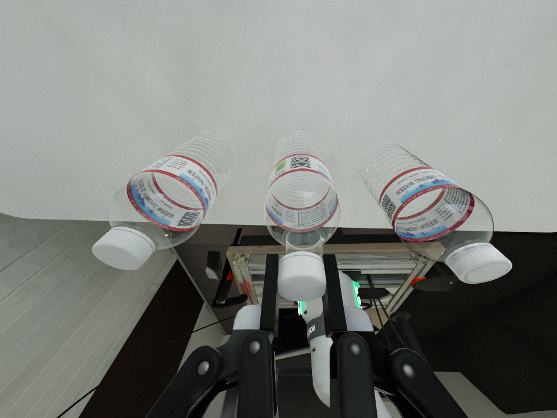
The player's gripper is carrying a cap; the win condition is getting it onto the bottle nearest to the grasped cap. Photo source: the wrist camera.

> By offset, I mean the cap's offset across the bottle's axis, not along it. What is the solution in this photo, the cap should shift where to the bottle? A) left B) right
B

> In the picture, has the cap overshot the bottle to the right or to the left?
It has overshot to the left.
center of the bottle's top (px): (303, 240)
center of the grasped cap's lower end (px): (301, 267)
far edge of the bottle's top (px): (304, 254)
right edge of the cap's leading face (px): (325, 266)
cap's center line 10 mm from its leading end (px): (301, 282)
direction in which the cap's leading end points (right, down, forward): [0.02, -0.63, 0.78]
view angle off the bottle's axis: 47°
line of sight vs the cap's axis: 53°
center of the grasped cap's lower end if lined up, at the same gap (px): (305, 267)
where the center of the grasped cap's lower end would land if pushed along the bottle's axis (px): (299, 240)
